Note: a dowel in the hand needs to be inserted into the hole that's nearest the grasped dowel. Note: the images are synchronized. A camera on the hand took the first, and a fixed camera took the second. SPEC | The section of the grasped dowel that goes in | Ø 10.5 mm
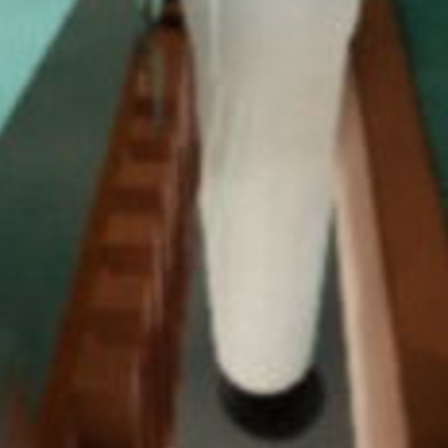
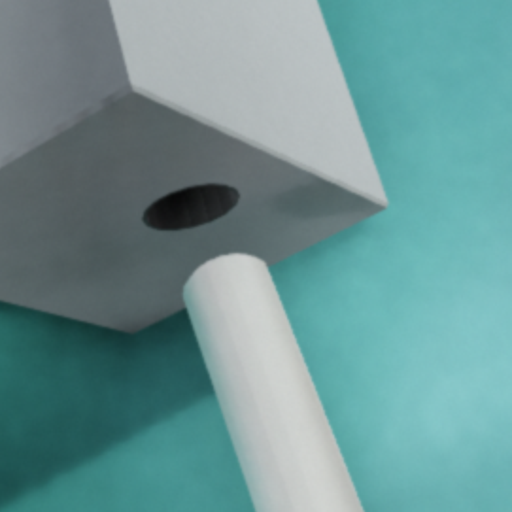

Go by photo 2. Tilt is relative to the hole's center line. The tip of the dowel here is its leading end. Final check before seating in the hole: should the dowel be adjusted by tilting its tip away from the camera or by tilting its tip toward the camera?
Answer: It should be adjusted by tilting its tip 11° toward the camera.

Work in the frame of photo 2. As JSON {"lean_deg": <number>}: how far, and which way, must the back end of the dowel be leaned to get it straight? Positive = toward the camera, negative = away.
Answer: {"lean_deg": -11}

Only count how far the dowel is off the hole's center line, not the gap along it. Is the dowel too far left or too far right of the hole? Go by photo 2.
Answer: right

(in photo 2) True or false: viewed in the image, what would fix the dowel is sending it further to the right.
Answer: False

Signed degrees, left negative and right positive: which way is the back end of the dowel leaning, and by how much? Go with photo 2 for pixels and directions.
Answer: +4°
